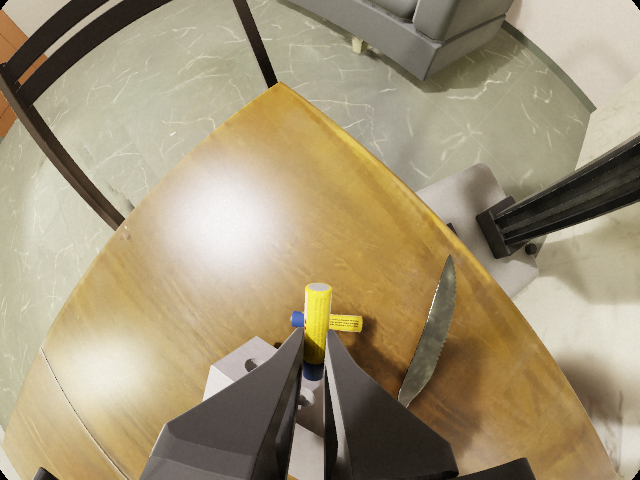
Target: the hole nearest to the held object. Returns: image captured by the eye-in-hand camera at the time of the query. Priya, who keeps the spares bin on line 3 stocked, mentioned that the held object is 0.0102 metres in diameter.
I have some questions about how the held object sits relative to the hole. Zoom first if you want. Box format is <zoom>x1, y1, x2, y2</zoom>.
<zoom>240, 290, 400, 450</zoom>
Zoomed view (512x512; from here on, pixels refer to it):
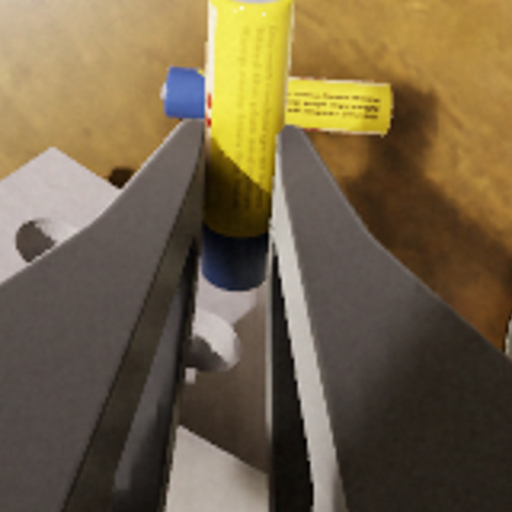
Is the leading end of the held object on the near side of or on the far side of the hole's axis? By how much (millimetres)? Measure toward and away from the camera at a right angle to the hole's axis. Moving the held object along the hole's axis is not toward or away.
Far side, 0.1 mm
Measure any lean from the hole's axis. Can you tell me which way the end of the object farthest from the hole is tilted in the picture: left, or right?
Left
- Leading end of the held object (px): (235, 275)
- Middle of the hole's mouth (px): (199, 338)
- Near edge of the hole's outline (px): (184, 365)
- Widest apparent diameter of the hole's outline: 90 px
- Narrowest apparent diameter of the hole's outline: 59 px
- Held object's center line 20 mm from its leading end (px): (242, 160)
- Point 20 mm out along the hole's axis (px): (250, 248)
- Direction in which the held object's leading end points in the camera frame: [-0.05, 0.98, 0.21]
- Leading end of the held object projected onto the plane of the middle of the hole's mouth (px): (200, 338)
